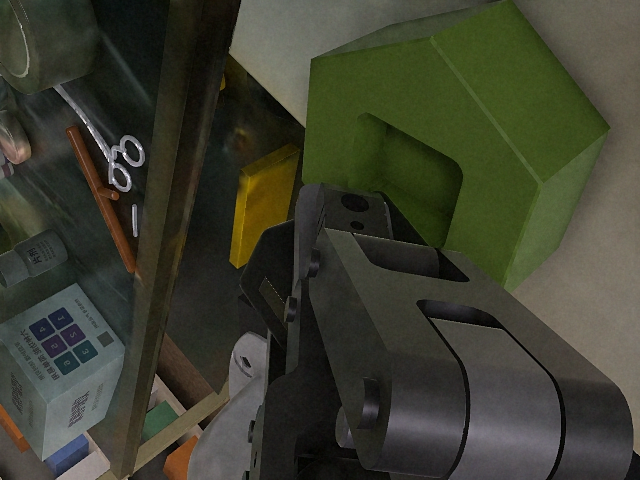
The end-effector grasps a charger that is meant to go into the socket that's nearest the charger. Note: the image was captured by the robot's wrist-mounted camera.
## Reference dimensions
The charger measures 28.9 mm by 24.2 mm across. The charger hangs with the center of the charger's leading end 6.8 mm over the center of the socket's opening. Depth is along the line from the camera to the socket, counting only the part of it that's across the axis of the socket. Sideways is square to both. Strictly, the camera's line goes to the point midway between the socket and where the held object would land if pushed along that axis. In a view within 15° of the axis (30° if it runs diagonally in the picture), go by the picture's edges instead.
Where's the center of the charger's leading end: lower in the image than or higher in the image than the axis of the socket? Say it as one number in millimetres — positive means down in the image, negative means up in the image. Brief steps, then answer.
Leading end at [396, 249], socket at [400, 182]
Gap along the axis ≈ 6.8 mm
Pushed straight in, it lands at [412, 238]
Its miss has a component of 52.4 px down in the image
Scale that way ≈ 3.69 px/mm
Offset = 52.4 / 3.69 = 14.2 mm
=> 14.2
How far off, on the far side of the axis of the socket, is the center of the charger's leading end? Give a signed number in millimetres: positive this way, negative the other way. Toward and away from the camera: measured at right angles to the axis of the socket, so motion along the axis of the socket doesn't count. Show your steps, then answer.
Leading end at [396, 249], socket at [400, 182]
Gap along the axis ≈ 6.8 mm
Pushed straight in, it lands at [412, 238]
Its miss has a component of 23.1 px farther from the camera
Scale that way ≈ 2.5 px/mm
Offset = 23.1 / 2.5 = 9.2 mm
=> 9.2
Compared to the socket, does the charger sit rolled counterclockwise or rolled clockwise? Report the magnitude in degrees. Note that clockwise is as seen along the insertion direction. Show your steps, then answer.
Across its leading end, its midline runs from [366, 212] to [428, 288]
Matched to the socket, that would run from [362, 222] to [434, 279]
So it's rolled about 16° clockwise
=> Clockwise, 16°
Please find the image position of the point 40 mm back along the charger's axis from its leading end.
[282, 300]
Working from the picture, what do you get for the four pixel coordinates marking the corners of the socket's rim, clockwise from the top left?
[358, 106], [466, 166], [441, 256], [346, 195]
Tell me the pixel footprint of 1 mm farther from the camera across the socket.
2.6
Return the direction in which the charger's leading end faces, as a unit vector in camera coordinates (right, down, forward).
[0.74, -0.29, 0.61]
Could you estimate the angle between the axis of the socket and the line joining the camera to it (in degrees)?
47°
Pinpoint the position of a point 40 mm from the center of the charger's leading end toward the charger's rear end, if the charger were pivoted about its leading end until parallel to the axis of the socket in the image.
[292, 327]
